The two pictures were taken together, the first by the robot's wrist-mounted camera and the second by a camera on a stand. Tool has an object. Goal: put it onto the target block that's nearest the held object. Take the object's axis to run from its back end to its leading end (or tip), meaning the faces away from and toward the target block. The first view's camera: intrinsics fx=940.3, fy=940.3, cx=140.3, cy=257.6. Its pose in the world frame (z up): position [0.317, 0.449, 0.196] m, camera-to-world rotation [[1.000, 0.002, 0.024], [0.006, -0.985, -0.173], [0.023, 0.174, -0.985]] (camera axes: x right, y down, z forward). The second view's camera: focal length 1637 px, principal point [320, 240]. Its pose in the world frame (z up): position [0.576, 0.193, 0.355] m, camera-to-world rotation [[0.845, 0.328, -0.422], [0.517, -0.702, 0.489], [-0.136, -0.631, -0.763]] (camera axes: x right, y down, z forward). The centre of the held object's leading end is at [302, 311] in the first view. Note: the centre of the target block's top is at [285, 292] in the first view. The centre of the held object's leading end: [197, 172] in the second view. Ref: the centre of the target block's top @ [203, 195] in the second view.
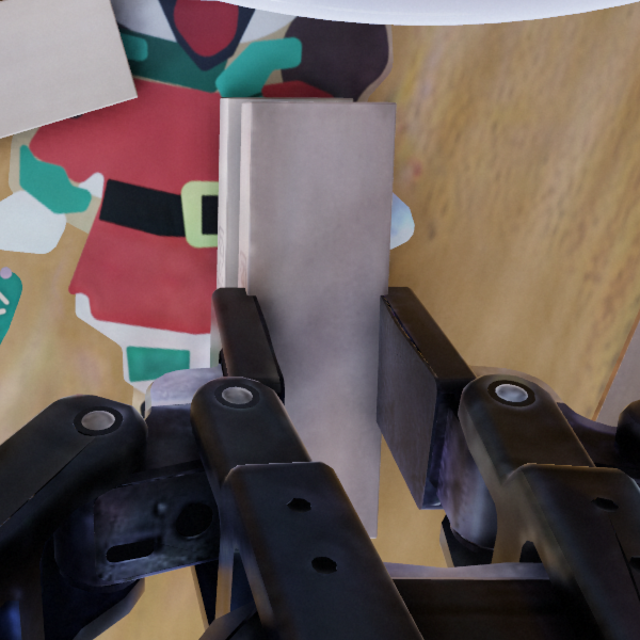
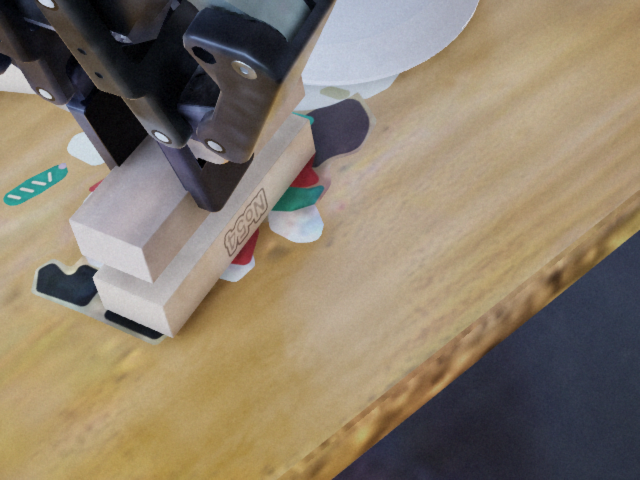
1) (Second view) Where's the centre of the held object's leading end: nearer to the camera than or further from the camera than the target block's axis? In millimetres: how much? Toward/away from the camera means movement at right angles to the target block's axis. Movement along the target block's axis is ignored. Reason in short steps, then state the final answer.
The second view: leading end at [197, 172], target block at [203, 195]
The first view: leading end at [302, 311], target block at [285, 292]
Let g be the gap along the axis, d the offset away from the second view's camera, and s the offset to the right in the second view
s ≈ 0.0 mm
In the second view it looks 6.6 mm out along the axis: 0.68 g + 0.73 d = 6.6
In the first view it looks 4.7 mm out along the axis: 0.27 g - 0.96 d - 0.1 s = 4.7
Solving: g = 11.5 mm, d = -1.7 mm
So: 1.7 mm nearer

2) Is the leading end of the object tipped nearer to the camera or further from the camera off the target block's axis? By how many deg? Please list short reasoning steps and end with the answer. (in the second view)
If it were straight, the object would be seen about 44° from end-on
It's seen about 45° from end-on
Its back end leans 45 - 44 = 1° further from the camera, so its leading end points nearer to the camera
So: 1° nearer

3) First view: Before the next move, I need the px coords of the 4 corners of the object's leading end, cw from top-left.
[241, 102], [375, 103], [358, 505], [233, 505]

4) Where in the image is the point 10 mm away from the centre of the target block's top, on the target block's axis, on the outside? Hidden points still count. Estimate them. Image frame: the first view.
[294, 303]

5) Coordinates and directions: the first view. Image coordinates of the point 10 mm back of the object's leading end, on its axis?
[312, 323]

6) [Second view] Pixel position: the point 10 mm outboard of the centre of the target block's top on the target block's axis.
[197, 172]

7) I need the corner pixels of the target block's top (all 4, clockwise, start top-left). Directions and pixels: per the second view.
[240, 93], [311, 118], [162, 308], [89, 277]

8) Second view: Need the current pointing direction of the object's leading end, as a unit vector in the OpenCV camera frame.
[0.14, 0.65, 0.75]

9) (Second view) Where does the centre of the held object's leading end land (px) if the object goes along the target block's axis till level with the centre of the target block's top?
[205, 199]

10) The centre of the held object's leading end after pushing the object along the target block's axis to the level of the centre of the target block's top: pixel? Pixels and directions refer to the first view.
[290, 297]

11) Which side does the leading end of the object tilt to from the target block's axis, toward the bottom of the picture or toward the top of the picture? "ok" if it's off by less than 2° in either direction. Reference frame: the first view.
ok
